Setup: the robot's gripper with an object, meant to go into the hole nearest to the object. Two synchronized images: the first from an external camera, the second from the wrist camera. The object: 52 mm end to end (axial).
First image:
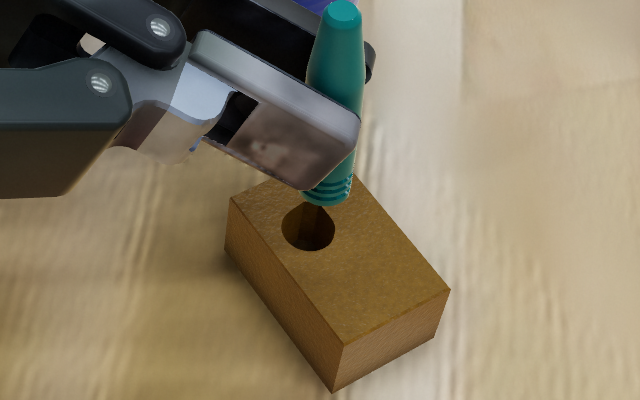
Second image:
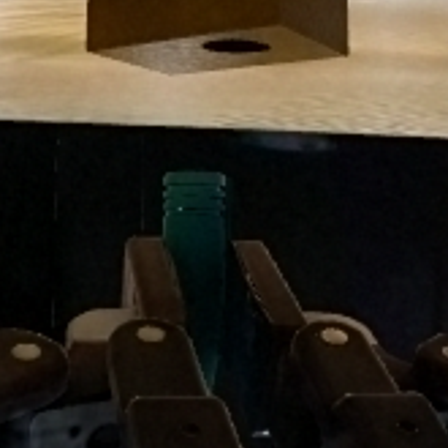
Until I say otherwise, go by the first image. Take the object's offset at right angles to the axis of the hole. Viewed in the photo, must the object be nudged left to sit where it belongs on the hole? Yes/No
Yes

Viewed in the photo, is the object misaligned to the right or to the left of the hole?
Right

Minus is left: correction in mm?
-1.7 mm

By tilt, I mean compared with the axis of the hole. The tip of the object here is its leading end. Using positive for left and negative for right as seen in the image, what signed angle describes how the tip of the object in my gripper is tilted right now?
-3°

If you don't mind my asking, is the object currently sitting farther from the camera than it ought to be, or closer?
closer

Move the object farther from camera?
Yes

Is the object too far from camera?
No
